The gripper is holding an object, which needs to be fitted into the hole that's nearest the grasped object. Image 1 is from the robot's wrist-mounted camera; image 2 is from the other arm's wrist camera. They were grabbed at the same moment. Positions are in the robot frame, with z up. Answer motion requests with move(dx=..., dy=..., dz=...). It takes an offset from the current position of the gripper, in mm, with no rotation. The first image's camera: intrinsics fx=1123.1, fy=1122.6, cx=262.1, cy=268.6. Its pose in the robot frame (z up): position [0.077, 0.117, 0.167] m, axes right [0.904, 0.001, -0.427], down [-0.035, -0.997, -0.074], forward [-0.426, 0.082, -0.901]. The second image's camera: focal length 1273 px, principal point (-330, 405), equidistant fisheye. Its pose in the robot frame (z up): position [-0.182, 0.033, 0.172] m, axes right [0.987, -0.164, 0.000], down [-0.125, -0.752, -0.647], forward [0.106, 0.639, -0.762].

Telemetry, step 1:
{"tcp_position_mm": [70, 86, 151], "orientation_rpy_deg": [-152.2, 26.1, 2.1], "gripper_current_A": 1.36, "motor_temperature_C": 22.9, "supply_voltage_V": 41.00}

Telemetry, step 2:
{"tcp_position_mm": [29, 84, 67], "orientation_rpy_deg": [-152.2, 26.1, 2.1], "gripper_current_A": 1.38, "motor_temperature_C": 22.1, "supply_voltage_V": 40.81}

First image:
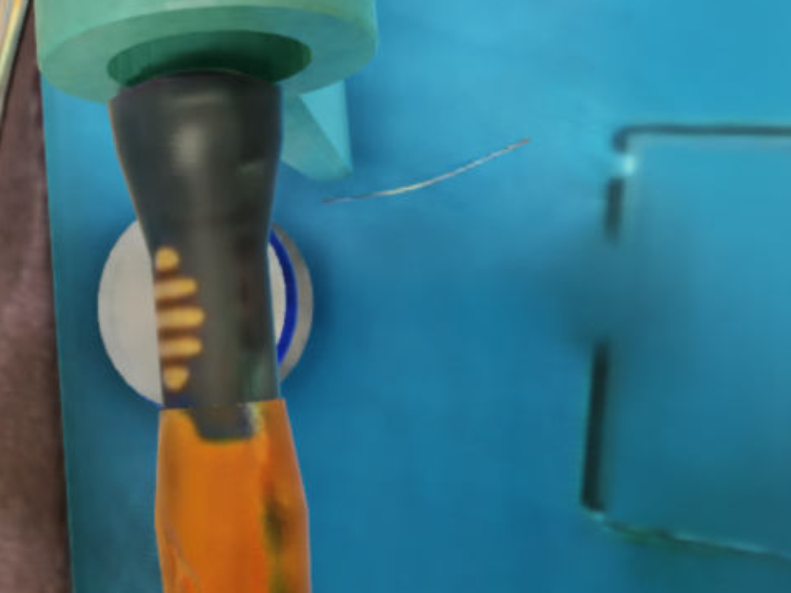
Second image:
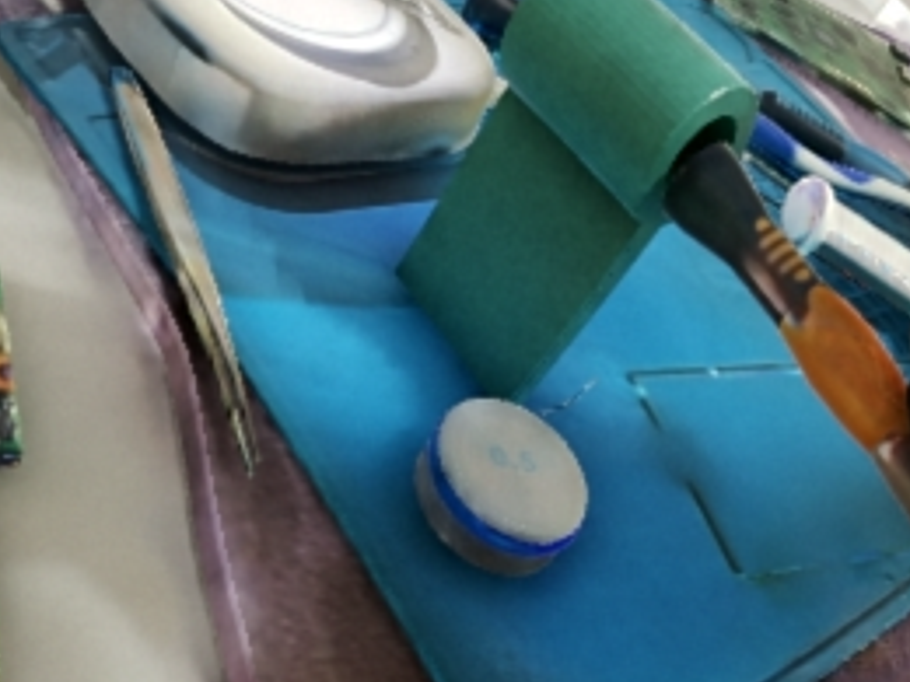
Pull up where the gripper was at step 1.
[70, 86, 151]
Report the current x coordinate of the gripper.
29
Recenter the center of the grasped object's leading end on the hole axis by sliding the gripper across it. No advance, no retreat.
move(dx=3, dy=0, dz=2)
